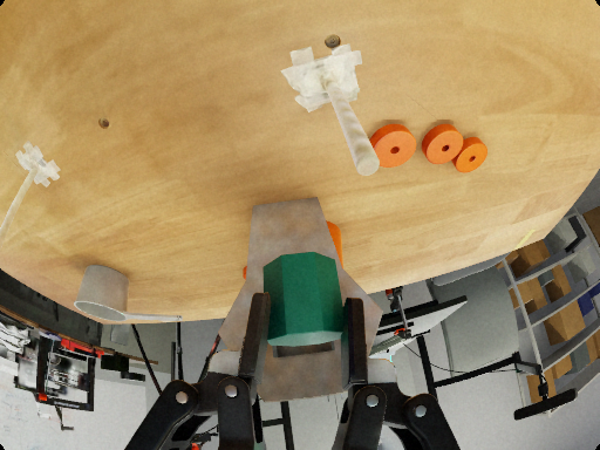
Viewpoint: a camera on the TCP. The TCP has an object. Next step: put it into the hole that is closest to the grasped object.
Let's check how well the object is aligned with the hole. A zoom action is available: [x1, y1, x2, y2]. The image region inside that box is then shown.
[220, 220, 380, 380]
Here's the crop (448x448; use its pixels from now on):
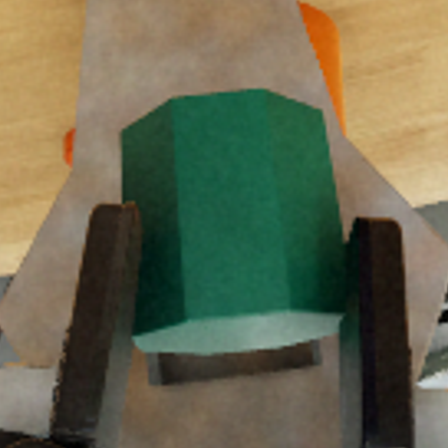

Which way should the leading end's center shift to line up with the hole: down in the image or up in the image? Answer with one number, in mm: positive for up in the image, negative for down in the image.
-0.8

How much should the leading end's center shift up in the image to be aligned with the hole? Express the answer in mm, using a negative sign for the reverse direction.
-0.8

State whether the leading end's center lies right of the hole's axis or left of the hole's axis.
right

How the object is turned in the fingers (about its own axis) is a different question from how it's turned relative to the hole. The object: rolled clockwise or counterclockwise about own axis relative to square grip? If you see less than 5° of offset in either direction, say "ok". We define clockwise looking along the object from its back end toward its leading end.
counterclockwise
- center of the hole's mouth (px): [224, 294]
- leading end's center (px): [235, 259]
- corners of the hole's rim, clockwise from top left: [134, 225], [294, 204], [322, 364], [149, 386]
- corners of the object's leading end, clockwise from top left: [184, 178], [270, 169], [292, 346], [197, 355]
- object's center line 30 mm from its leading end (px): [228, 213]
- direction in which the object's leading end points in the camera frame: [0.06, 0.57, 0.82]
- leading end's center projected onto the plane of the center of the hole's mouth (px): [240, 291]
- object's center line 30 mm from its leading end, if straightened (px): [228, 211]
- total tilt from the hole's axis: 0°
